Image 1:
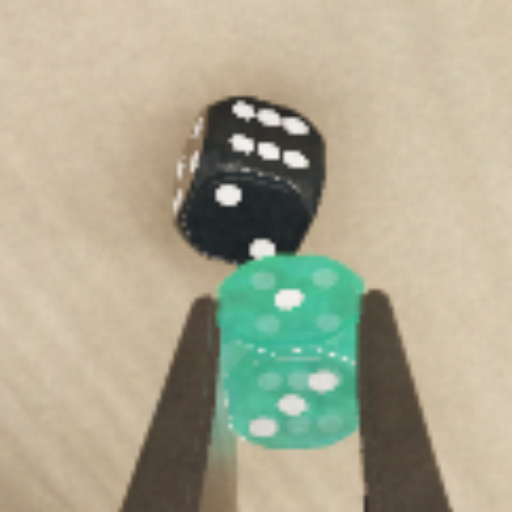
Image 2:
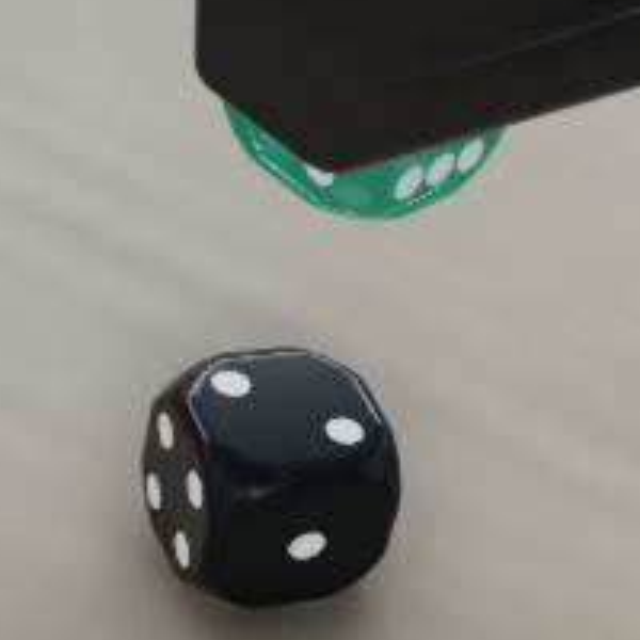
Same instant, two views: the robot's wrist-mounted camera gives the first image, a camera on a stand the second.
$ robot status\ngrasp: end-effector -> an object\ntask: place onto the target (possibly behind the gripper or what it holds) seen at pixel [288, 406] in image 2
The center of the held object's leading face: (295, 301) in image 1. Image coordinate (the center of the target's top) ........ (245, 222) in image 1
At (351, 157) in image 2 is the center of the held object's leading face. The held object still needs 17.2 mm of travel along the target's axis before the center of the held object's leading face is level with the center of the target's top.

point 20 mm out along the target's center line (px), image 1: (239, 352)
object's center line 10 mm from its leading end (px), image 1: (293, 374)
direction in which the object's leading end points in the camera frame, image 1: [0.06, -0.60, 0.79]
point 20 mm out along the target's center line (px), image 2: (341, 183)
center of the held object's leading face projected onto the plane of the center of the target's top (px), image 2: (306, 346)
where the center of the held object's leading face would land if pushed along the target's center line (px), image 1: (297, 191)
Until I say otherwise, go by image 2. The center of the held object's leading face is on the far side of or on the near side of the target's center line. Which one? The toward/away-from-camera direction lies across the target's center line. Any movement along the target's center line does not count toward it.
far side
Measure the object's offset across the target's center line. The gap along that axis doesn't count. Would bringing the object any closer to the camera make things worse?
No
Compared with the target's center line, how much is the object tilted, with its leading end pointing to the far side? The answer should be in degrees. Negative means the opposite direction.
1
